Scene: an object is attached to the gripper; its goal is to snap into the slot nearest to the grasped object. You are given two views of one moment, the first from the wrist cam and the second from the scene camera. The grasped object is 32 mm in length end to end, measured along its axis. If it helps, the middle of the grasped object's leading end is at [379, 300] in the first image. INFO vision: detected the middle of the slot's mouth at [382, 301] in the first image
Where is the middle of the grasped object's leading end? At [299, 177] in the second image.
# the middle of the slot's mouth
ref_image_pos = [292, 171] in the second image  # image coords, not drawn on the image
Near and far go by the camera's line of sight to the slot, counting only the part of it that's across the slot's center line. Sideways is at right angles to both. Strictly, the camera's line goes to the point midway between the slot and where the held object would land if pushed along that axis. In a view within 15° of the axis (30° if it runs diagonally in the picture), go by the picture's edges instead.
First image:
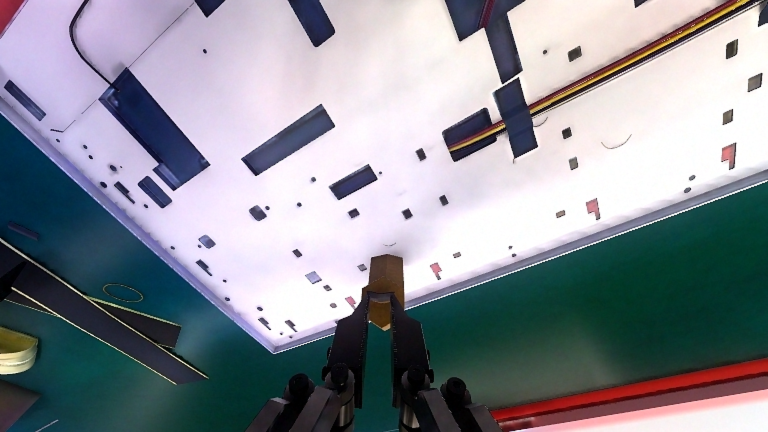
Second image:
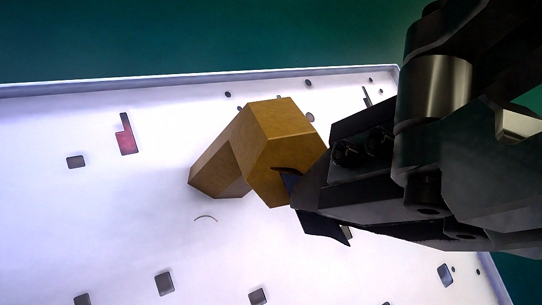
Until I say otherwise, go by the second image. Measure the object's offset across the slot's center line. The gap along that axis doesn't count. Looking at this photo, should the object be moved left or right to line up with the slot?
It should be moved left.

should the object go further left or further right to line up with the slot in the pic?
further left

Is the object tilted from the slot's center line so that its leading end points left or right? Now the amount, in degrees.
Right, 3°

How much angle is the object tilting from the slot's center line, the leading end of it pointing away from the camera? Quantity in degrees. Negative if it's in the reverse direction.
5

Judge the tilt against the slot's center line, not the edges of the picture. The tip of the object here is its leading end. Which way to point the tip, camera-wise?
Toward the camera.

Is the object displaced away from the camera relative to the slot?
Yes

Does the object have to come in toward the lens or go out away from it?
in

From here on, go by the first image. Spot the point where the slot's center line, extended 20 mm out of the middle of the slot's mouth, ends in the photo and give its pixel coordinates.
[379, 295]

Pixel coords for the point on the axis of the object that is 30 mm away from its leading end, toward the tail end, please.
[380, 293]

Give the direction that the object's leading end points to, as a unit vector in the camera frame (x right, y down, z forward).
[-0.03, 0.43, 0.90]

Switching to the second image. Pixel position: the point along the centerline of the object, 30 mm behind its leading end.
[327, 234]

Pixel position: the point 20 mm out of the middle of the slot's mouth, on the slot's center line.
[313, 208]

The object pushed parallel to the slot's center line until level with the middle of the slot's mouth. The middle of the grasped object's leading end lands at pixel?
[296, 172]

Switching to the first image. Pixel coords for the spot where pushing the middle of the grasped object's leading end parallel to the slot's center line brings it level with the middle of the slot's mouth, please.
[380, 301]

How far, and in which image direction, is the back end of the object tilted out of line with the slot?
6° to the right

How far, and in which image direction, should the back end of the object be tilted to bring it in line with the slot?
6° to the left
